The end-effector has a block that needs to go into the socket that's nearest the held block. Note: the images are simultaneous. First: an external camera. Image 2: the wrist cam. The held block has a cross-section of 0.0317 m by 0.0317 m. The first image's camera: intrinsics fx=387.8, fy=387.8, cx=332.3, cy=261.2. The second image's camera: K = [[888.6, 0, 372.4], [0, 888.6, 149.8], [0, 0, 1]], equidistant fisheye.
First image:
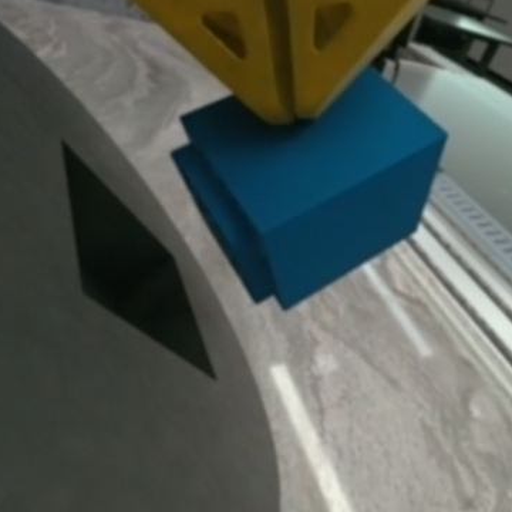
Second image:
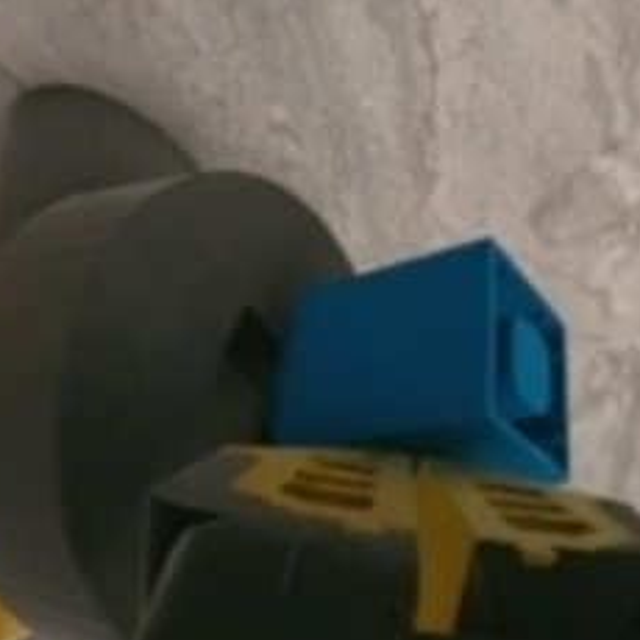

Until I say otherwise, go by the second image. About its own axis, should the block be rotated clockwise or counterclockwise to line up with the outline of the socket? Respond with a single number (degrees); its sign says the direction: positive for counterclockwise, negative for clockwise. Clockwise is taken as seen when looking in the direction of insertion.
-9.3

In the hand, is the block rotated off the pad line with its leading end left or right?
left

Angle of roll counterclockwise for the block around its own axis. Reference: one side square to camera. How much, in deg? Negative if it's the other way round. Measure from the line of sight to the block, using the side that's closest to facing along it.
-29.8

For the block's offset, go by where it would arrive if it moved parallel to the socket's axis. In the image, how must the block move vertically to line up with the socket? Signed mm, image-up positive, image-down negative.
-5.0 mm

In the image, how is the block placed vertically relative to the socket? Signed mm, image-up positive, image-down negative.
+5.0 mm
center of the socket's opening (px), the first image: [144, 267]
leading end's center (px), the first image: [215, 234]
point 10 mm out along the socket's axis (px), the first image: [193, 241]
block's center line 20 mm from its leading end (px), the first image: [300, 190]
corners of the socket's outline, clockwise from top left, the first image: [60, 137], [173, 255], [217, 382], [82, 293]
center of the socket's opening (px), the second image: [262, 432]
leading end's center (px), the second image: [318, 407]
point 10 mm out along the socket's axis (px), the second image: [304, 433]
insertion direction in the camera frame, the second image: [-0.86, 0.15, 0.48]
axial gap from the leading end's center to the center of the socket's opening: 13.5 mm
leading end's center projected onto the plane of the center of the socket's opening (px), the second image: [260, 406]
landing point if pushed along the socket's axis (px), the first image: [153, 267]
